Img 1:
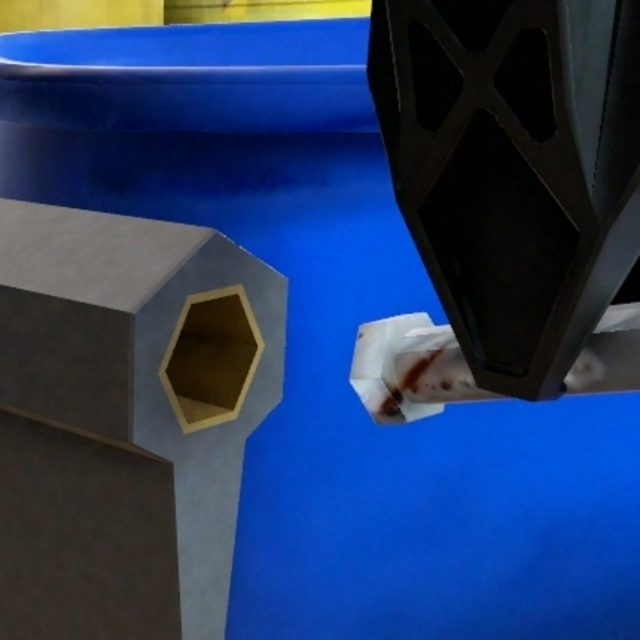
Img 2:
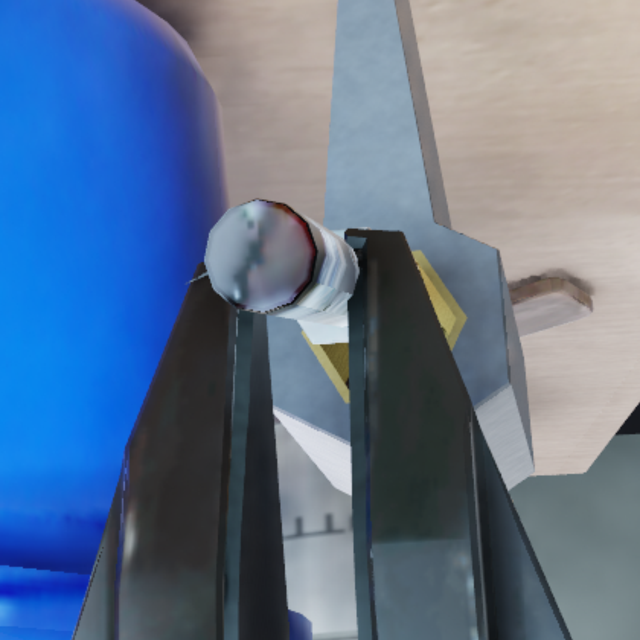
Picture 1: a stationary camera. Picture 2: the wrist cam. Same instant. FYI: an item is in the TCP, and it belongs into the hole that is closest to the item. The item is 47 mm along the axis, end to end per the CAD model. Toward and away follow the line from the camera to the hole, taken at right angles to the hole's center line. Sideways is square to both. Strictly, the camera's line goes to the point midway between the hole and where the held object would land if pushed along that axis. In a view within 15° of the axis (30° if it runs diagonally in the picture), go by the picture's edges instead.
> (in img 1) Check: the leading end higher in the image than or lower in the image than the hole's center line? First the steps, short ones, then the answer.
Leading end at (383, 370), hole at (213, 358)
Gap along the axis ≈ 21.6 mm
Pushed straight in, it lands at (218, 334)
Its miss has a component of 25.3 px up in the image
Scale that way ≈ 8.87 px/mm
Offset = 25.3 / 8.87 = 2.9 mm
So: higher
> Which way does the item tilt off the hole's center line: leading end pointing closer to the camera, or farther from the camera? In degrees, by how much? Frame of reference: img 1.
7° farther
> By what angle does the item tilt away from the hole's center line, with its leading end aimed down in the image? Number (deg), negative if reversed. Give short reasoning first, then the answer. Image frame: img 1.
Leading end at (383, 370)
20 mm back along its center line: (572, 353)
If it were straight, that would be at (577, 412)
The difference has a component of 56.7 px up in the image
At about 11.32 px/mm, that's 56.7 / 11.32 = 5.0 mm
Its back end leans asin(5.0 / 20) = 14° that way, so its leading end points down in the image
So: 14
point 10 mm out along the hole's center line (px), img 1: (284, 375)
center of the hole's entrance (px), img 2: (383, 325)
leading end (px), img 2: (345, 287)
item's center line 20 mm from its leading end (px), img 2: (315, 276)
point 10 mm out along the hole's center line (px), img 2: (369, 296)
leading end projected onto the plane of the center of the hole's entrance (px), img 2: (378, 351)
